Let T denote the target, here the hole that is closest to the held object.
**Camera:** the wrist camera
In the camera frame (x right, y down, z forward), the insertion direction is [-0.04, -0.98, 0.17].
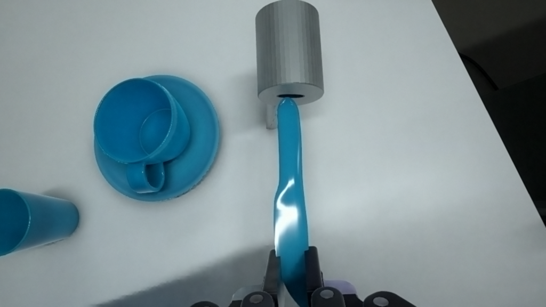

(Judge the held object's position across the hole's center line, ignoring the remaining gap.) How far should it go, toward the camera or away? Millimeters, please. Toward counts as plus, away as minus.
-5 mm
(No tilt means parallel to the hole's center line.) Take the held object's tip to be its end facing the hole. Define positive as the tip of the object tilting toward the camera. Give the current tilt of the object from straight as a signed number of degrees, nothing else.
-2
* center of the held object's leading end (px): [287, 97]
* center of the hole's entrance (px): [290, 96]
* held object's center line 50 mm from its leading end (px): [291, 192]
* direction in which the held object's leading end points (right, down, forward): [-0.04, -0.98, 0.20]
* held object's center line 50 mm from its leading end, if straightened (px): [291, 192]
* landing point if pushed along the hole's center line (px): [287, 93]
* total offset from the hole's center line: 5 mm
